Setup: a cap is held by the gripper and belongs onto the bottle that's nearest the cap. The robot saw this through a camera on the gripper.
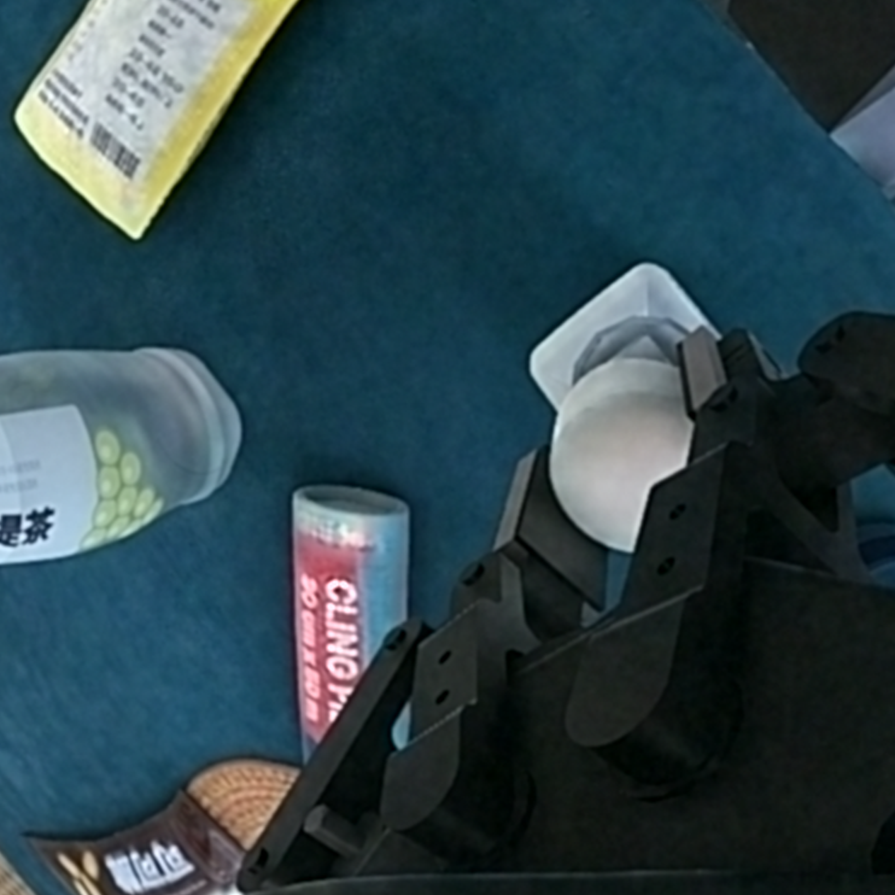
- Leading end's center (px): (641, 439)
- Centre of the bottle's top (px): (646, 392)
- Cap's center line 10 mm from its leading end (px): (641, 463)
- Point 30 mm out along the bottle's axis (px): (643, 412)
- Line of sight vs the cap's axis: 29°
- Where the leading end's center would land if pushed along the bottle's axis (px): (641, 434)
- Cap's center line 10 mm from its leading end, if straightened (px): (640, 448)
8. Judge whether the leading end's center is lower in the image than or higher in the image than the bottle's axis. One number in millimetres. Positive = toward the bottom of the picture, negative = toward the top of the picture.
9.1
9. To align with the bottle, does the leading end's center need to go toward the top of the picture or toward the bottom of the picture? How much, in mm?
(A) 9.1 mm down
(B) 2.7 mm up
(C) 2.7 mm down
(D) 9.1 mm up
D
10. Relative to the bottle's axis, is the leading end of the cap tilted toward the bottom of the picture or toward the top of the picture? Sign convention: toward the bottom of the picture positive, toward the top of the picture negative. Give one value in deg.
-19
